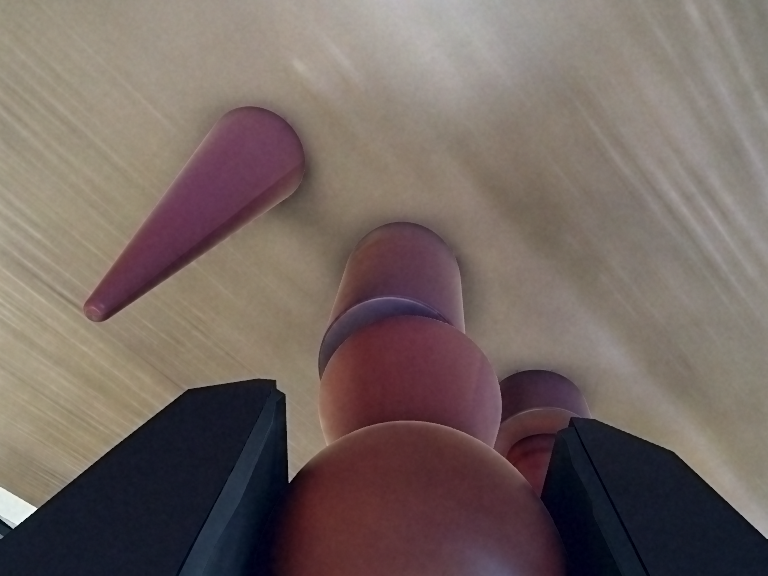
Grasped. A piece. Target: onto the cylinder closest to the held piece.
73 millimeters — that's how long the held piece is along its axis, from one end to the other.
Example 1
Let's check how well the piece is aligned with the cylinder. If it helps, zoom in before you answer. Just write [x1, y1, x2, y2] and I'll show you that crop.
[210, 156, 630, 576]
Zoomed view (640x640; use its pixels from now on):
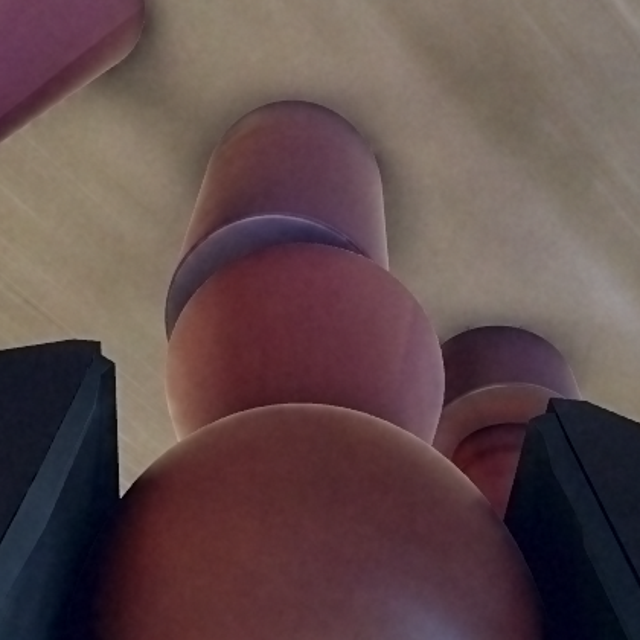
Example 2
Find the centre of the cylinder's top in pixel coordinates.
x=277, y=334
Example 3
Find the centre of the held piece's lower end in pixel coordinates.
x=303, y=380
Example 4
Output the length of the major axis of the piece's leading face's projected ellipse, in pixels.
279
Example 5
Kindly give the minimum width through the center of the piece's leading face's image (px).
269
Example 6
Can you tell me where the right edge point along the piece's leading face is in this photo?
x=443, y=394
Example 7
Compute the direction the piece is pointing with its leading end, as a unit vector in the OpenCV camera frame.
[0.07, -0.09, 0.99]
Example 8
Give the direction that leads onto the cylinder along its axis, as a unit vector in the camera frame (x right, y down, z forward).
[0.09, -0.51, 0.86]
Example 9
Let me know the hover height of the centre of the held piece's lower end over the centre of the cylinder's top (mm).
10
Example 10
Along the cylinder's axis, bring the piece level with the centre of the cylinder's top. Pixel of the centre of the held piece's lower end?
x=305, y=334
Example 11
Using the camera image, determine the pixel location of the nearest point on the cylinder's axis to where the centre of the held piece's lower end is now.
x=272, y=379
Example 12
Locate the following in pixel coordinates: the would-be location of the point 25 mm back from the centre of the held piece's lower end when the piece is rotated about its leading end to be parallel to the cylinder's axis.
x=293, y=537
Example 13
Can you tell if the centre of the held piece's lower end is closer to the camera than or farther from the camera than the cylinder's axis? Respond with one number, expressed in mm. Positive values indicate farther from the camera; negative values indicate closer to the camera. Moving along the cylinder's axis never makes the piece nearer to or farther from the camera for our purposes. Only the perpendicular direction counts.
0
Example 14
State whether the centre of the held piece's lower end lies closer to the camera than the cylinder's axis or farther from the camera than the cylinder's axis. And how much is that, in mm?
0 mm
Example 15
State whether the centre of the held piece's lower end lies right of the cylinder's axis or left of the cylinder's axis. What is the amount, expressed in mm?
4 mm right
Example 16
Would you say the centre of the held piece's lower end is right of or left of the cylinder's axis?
right
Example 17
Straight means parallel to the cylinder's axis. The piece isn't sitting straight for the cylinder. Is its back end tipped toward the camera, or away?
Toward
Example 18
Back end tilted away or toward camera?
toward
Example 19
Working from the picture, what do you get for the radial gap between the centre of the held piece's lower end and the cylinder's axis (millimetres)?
4
